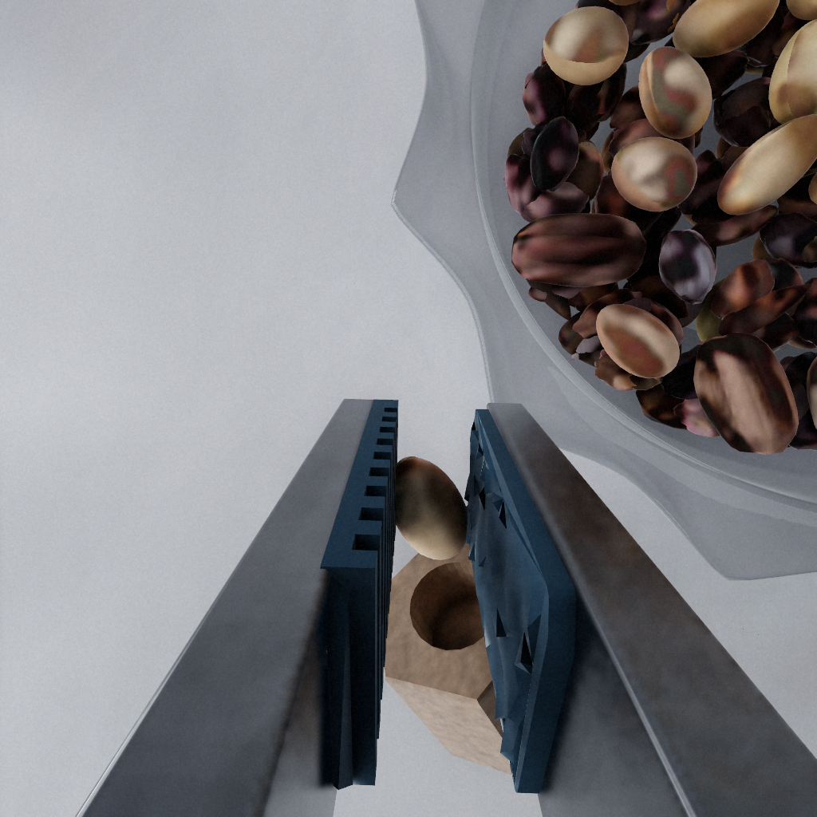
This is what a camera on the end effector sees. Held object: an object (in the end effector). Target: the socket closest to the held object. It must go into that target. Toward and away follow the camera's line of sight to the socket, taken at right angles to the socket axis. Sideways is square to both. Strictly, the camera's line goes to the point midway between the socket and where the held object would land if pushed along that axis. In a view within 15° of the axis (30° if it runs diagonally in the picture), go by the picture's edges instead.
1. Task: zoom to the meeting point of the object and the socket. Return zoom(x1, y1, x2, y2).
zoom(300, 390, 580, 670)
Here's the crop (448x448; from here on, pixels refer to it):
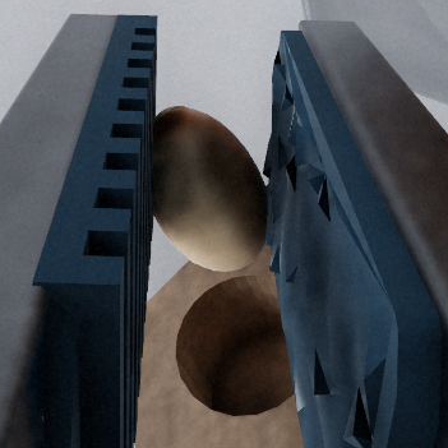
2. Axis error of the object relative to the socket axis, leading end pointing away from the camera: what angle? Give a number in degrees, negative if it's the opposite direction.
-7.4
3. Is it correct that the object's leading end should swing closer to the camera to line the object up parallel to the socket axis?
no
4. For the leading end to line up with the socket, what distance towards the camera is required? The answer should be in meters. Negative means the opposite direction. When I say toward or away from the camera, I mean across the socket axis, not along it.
0.002
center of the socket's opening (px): (243, 340)
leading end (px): (236, 257)
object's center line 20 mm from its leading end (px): (170, 114)
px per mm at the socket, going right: 8.6
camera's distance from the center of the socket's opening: 8.8 cm
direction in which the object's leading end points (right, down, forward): [0.37, 0.85, 0.37]
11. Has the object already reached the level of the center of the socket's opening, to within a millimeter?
no
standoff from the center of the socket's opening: 0.010 m
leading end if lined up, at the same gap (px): (212, 288)
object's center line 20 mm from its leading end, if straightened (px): (167, 132)
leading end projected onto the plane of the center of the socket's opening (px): (264, 309)
